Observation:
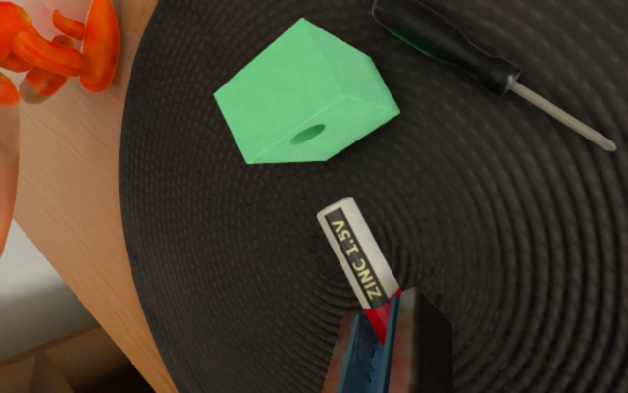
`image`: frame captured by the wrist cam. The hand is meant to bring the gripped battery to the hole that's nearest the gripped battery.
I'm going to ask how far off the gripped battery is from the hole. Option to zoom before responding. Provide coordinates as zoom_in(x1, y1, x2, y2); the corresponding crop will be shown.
zoom_in(160, 60, 460, 360)
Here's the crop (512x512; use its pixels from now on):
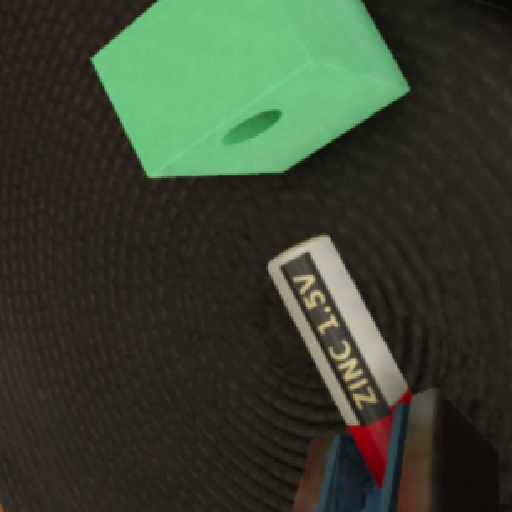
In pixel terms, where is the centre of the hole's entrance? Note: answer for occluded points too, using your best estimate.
(251, 128)
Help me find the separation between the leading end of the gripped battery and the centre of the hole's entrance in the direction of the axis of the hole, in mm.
28.1
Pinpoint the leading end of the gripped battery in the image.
(295, 247)
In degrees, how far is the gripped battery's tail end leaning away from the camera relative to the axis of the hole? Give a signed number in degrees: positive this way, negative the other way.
0.4
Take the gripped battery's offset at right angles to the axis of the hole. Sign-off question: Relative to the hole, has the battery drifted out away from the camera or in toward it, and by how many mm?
In toward the camera, 6.2 mm
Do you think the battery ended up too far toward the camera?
Yes
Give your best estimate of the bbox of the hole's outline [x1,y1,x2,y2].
[220, 109, 282, 145]
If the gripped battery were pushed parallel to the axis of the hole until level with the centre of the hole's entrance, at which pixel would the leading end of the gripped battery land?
(234, 127)
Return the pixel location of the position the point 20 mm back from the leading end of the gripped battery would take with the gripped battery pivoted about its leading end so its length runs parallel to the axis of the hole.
(341, 337)
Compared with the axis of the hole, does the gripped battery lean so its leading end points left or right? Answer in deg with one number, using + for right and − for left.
-0.4
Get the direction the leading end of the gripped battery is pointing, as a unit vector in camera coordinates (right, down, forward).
[-0.45, -0.88, 0.14]
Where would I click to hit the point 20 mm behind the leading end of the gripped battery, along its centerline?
(341, 336)
